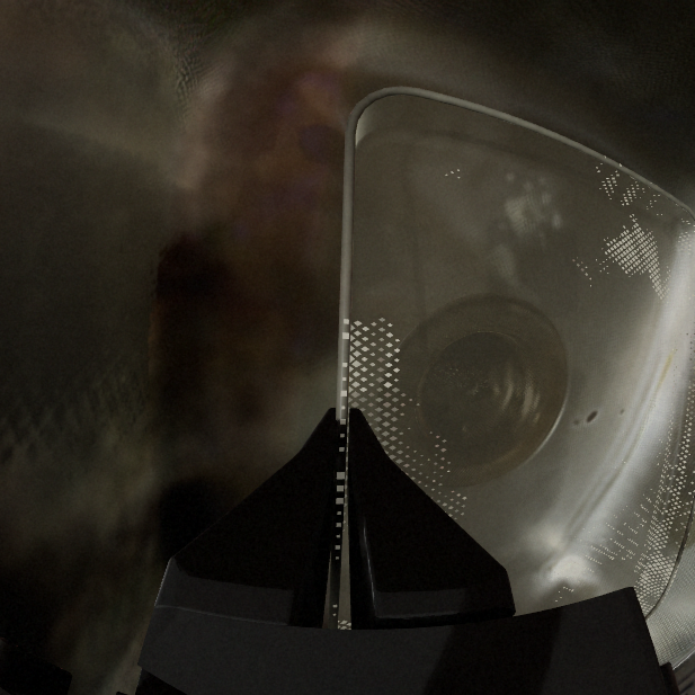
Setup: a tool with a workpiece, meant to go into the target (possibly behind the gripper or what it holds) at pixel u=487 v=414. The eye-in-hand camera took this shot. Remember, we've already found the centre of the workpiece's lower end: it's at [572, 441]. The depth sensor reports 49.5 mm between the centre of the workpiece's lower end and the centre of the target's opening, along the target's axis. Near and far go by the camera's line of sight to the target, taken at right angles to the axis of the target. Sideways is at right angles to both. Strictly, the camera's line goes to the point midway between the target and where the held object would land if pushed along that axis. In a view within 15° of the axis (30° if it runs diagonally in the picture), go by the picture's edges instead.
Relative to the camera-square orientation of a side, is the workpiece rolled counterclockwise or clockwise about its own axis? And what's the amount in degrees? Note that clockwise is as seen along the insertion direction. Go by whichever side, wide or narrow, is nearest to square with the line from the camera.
Counterclockwise, 15 deg
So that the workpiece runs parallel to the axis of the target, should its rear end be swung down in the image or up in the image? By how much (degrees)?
Down, 18 deg
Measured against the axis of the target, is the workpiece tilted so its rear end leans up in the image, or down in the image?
Up
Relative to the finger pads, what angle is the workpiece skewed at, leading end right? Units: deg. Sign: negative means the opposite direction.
-11
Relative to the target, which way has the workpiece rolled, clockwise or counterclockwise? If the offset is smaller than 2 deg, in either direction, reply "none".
Counterclockwise
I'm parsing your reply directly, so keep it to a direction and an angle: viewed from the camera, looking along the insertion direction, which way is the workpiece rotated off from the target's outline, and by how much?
counterclockwise 6°
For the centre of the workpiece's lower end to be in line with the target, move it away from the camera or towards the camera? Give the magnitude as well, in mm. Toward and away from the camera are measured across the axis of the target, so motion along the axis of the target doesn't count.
Towards, 10.7 mm
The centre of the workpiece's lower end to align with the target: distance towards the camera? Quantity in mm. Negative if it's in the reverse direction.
+10.7
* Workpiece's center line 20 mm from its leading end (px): [603, 450]
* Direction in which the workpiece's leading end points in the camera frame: [-0.16, -0.02, 0.99]
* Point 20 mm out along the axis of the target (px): [502, 432]
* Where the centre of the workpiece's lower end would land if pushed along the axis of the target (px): [524, 396]
